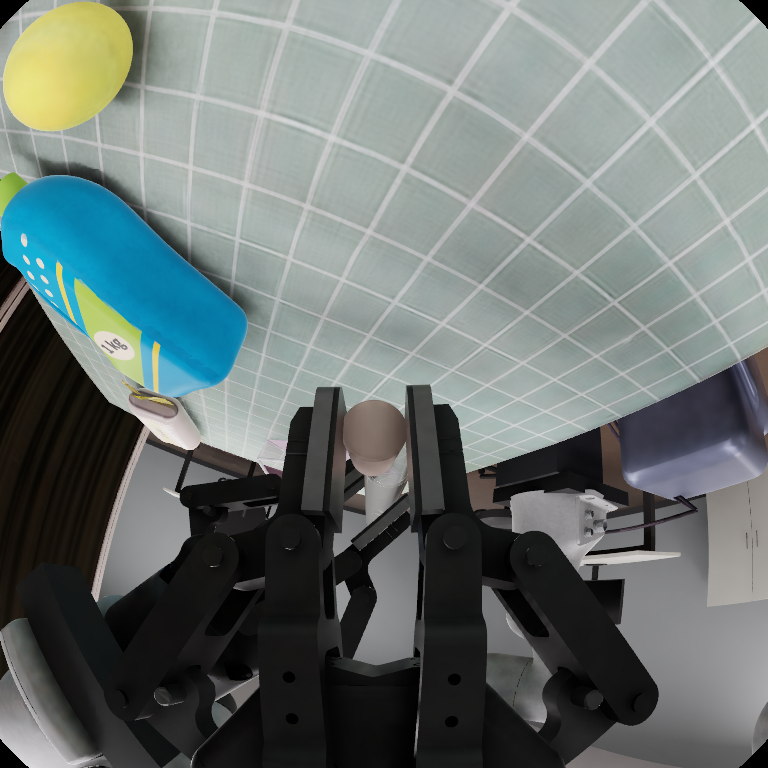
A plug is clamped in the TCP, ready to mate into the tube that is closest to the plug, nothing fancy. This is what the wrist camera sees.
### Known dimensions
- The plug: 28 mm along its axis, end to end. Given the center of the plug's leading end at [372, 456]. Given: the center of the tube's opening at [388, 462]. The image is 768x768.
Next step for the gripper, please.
Move the plug 6 mm to the right. Then slide it straight in.
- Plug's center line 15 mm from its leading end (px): [373, 442]
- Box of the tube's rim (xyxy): [366, 440, 411, 483]
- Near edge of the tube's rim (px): [386, 483]
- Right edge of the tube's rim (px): [411, 464]
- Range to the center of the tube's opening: 13.6 cm
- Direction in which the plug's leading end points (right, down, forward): [-0.05, 0.47, 0.88]
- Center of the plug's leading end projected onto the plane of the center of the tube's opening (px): [372, 459]
